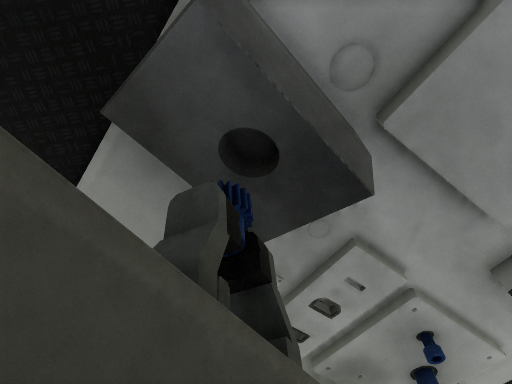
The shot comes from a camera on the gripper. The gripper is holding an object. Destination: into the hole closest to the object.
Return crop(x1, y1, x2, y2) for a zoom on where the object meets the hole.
crop(170, 100, 340, 270)
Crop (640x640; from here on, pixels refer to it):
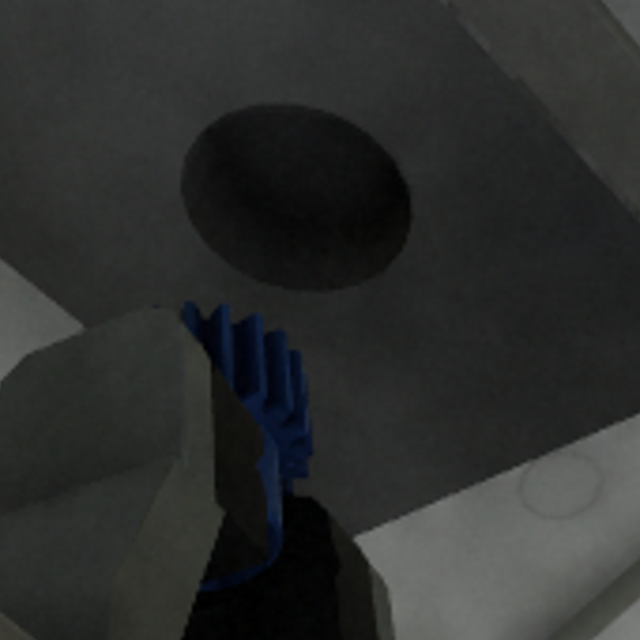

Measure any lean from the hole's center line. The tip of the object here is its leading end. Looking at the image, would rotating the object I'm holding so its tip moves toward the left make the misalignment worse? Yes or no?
Yes

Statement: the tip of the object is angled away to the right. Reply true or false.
false

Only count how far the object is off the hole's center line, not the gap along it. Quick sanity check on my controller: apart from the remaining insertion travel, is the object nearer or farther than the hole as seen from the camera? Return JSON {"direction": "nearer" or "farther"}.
{"direction": "farther"}

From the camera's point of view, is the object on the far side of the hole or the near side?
The far side
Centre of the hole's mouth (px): [295, 203]
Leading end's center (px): [195, 380]
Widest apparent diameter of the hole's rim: 235 px
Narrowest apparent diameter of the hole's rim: 180 px
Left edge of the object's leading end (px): [85, 364]
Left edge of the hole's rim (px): [182, 163]
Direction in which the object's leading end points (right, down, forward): [-0.08, -0.72, 0.69]

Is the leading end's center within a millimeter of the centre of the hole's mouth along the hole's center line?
No
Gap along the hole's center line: 18.6 mm
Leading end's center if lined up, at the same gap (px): [255, 323]
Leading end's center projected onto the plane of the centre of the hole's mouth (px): [239, 261]
